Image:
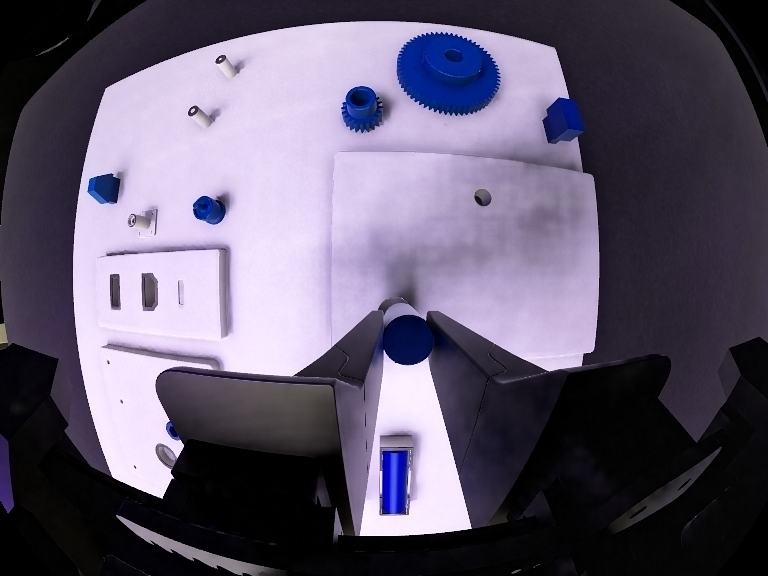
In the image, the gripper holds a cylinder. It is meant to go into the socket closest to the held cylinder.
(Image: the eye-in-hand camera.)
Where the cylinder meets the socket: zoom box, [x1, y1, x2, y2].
[370, 270, 470, 370]
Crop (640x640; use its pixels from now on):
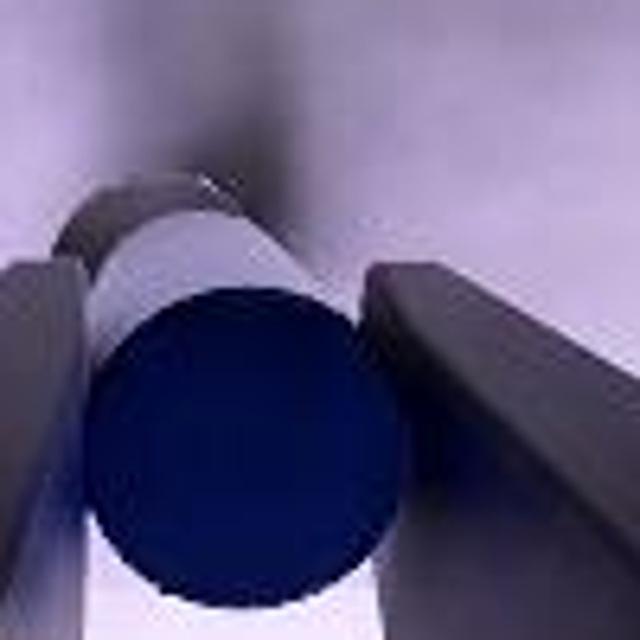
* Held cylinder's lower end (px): (197, 320)
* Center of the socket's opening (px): (160, 285)
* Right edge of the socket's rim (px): (273, 284)
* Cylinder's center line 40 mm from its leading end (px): (236, 418)
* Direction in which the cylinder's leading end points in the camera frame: [0.01, -0.02, 1.00]
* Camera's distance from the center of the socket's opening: 14.4 cm
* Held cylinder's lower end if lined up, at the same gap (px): (161, 290)
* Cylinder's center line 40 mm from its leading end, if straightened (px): (244, 433)
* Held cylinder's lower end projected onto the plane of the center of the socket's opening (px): (195, 314)
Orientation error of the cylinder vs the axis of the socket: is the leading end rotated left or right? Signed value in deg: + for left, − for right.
-0.6
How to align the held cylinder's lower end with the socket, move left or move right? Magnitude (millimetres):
Left, 2.6 mm
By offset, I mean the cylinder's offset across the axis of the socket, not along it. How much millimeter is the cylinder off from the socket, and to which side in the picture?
2.6 mm to the right
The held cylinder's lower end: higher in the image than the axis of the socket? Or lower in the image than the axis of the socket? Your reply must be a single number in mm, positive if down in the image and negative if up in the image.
2.2
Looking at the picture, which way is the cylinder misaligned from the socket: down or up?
Down
